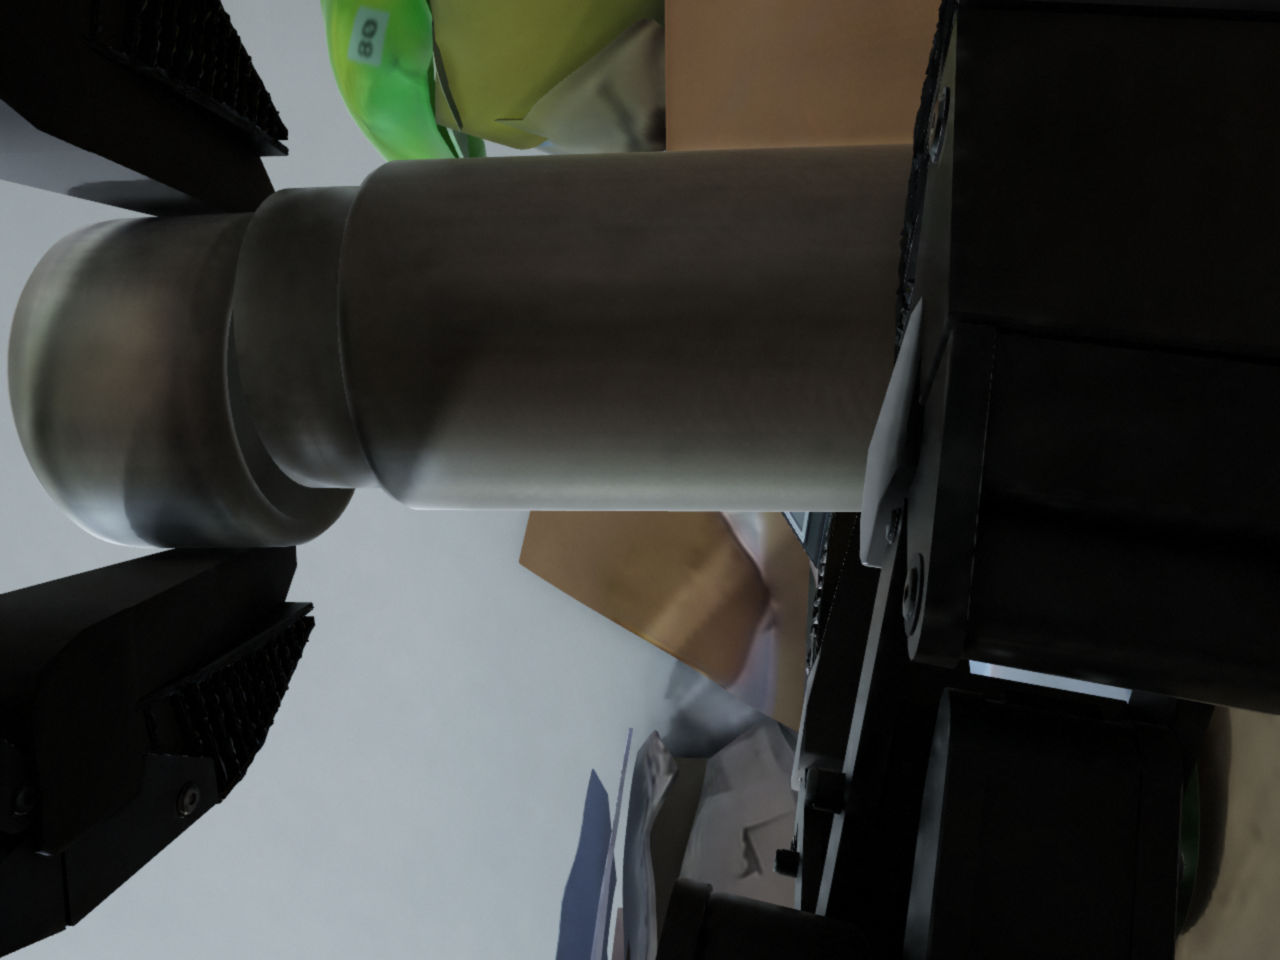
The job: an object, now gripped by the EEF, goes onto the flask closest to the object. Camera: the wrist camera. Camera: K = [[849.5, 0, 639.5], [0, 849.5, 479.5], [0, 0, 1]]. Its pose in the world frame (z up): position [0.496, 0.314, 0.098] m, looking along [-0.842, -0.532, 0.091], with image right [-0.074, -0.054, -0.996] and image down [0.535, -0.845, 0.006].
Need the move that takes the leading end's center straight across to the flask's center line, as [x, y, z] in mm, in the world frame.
[-0.6, 7.8, 0.0]
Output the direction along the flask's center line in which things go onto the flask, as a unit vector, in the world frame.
[0.00, 0.00, -1.00]
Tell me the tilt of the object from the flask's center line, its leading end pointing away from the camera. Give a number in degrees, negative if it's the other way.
0
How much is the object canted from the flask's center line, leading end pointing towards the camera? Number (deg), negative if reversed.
0
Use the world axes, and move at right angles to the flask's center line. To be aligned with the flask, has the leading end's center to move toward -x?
Yes
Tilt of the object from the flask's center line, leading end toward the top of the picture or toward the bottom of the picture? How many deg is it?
0°
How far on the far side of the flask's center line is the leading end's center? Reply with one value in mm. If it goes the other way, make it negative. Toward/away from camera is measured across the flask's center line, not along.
3
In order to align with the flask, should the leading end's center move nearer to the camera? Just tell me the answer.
Yes
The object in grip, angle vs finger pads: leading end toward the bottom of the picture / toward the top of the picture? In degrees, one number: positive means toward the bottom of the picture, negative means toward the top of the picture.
-1
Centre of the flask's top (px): [312, 342]
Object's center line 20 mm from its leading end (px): [207, 384]
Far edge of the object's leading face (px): [372, 377]
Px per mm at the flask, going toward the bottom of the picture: 5.5
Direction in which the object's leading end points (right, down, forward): [1.00, -0.01, -0.10]
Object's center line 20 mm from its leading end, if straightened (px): [207, 383]
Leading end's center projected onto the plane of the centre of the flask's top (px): [321, 381]
